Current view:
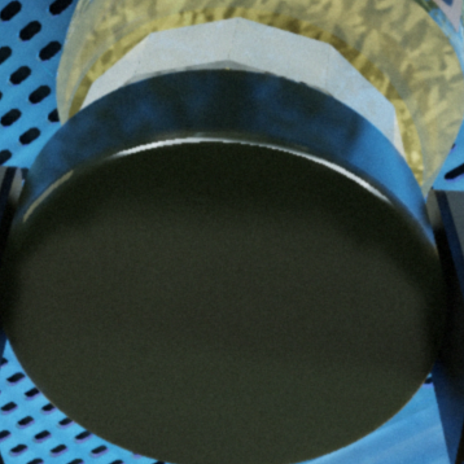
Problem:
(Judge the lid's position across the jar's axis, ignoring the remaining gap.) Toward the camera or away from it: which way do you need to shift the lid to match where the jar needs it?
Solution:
Toward

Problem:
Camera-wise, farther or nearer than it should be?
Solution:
Farther

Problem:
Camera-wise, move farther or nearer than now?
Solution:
Nearer

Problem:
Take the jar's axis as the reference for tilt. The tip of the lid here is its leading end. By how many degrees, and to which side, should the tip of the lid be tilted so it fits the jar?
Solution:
7° to the right
